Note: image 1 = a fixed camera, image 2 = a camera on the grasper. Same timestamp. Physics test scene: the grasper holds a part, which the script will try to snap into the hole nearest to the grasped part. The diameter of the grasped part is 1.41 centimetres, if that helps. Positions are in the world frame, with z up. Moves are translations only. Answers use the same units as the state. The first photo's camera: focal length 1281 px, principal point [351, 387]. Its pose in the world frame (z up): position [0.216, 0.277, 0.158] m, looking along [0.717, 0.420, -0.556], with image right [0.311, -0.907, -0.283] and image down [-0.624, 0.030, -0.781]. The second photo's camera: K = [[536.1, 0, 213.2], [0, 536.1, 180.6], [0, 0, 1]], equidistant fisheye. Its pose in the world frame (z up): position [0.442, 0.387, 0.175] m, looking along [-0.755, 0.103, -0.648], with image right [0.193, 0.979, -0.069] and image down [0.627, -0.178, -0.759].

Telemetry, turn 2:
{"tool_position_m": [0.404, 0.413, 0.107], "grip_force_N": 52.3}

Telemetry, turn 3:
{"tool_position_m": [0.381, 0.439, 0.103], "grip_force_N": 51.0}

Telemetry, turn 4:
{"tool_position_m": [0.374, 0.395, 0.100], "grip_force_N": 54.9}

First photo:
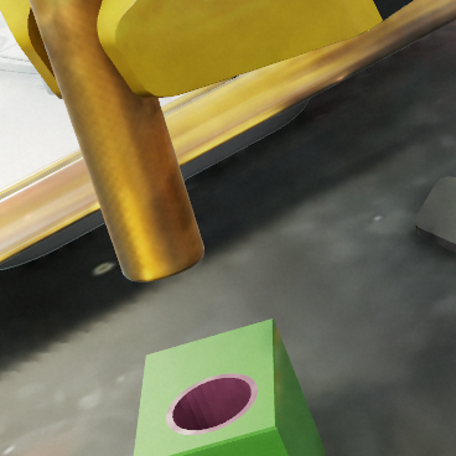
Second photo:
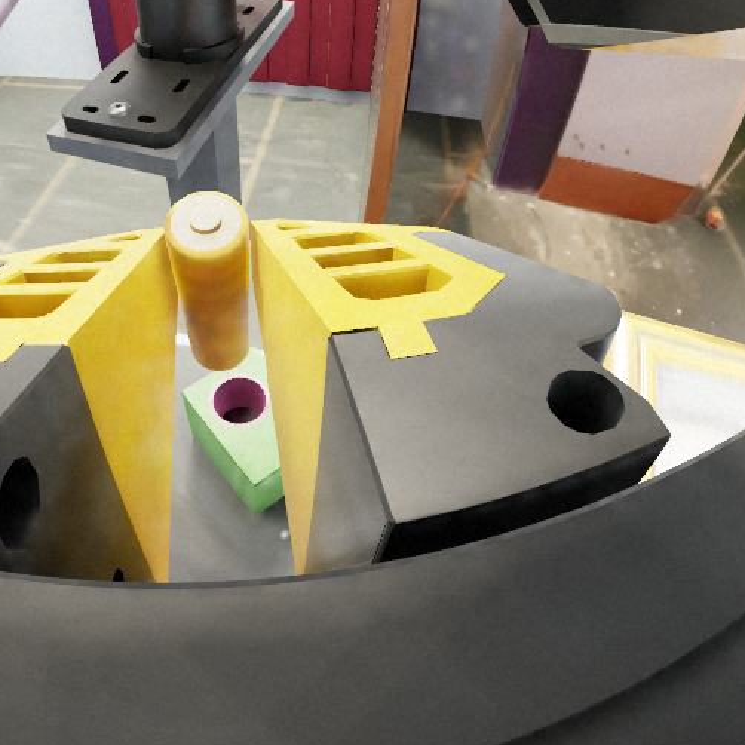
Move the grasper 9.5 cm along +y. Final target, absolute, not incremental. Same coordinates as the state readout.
[0.374, 0.490, 0.100]
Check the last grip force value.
54.9 N
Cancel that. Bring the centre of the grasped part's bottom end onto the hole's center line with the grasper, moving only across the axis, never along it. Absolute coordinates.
[0.375, 0.398, 0.100]
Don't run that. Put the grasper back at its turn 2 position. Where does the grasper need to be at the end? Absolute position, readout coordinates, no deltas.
[0.404, 0.413, 0.107]
